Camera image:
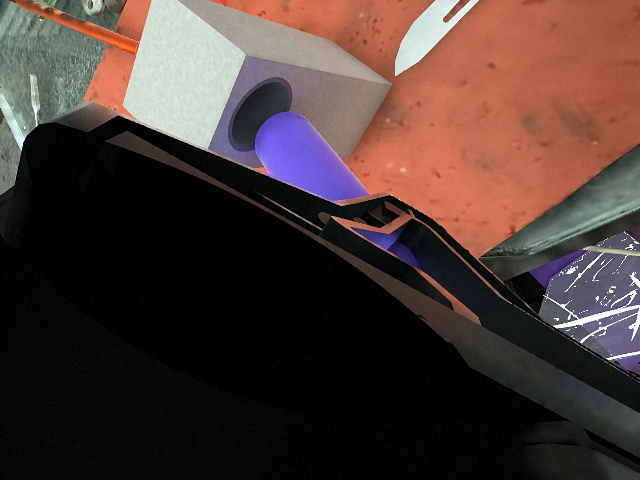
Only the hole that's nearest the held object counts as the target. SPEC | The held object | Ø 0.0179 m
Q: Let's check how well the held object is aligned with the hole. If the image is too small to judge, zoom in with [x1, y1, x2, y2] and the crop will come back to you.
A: [180, 20, 380, 220]
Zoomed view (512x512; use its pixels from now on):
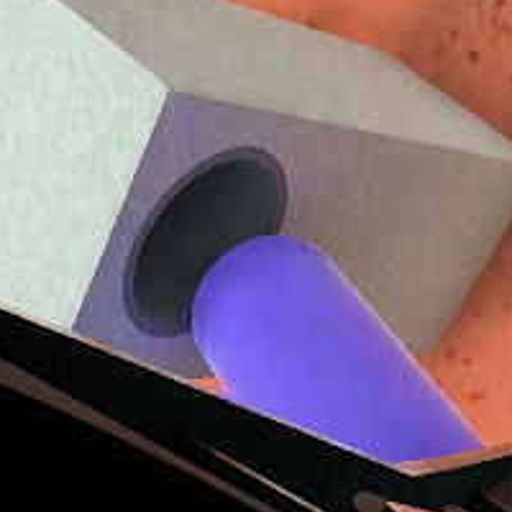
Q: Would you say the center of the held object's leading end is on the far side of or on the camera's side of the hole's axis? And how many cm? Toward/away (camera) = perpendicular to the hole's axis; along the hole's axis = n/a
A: far side, 1.1 cm
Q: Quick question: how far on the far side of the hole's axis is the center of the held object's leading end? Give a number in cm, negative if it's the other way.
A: 1.1
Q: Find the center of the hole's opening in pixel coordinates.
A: x=208, y=246
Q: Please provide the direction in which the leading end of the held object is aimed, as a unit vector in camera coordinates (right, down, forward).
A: [-0.42, -0.65, 0.64]
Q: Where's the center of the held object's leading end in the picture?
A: x=263, y=303
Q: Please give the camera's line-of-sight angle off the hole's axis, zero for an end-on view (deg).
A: 57°
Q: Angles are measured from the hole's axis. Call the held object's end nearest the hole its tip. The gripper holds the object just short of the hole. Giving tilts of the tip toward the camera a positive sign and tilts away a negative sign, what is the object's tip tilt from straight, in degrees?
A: -25°
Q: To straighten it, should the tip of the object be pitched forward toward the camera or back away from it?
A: The tip should be pitched forward toward the camera.
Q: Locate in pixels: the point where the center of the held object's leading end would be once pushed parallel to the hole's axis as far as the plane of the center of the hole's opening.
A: x=243, y=286
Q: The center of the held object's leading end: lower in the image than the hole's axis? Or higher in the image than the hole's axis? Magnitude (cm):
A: lower, 0.1 cm
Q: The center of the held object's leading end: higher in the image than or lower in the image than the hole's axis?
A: lower
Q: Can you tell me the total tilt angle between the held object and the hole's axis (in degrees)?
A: 26°
